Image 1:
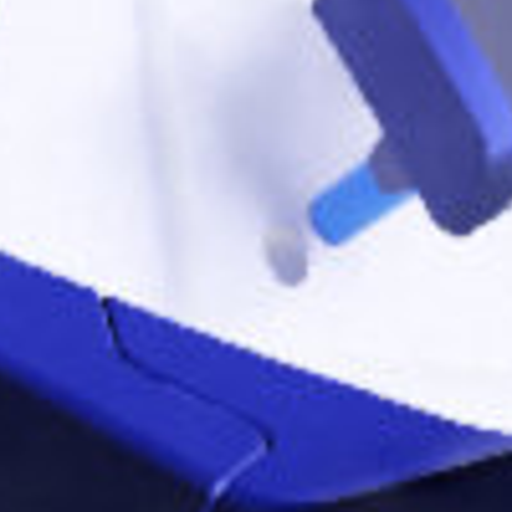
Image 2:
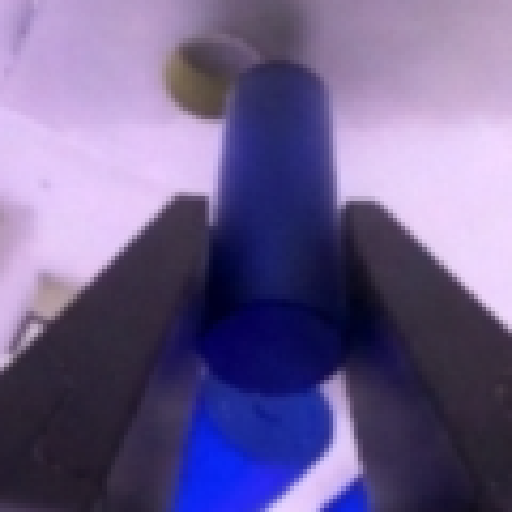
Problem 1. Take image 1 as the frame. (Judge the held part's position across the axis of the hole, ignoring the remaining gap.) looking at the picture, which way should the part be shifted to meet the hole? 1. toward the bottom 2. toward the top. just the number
1

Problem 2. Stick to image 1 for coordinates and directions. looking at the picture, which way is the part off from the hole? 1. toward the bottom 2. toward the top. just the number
2

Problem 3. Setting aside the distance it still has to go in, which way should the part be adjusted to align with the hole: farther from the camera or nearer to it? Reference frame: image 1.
Nearer

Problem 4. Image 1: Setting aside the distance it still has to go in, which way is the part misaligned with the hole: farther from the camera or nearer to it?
Farther
